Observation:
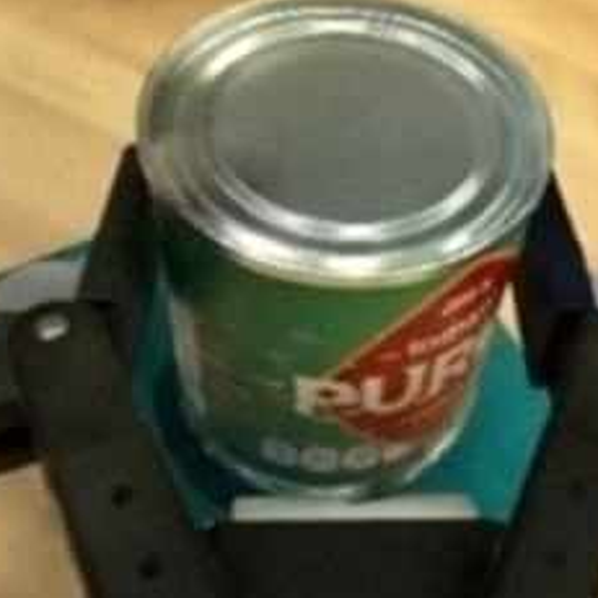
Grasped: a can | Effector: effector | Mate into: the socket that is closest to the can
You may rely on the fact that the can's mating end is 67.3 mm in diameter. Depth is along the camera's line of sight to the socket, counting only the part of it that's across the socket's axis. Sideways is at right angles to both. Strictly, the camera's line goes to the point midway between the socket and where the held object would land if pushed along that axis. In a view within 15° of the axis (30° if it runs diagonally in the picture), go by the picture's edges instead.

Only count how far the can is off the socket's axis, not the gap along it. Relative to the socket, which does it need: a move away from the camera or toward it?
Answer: toward
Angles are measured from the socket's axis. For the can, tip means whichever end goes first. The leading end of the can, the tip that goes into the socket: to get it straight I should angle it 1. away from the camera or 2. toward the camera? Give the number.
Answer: 1
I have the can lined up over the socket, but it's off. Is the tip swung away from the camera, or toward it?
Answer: Toward the camera.
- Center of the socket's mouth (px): [302, 378]
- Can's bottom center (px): [330, 354]
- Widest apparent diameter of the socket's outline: 289 px
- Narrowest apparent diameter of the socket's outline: 276 px
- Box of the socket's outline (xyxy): [152, 251, 438, 531]
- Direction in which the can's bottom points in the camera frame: [-0.12, 0.70, 0.71]
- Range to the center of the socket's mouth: 21.0 cm
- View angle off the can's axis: 31.2°
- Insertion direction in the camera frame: [-0.31, 0.57, 0.76]
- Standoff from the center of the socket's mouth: 14 mm
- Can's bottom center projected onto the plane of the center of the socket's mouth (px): [317, 378]
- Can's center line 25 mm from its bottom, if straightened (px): [358, 306]
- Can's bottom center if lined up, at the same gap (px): [315, 354]
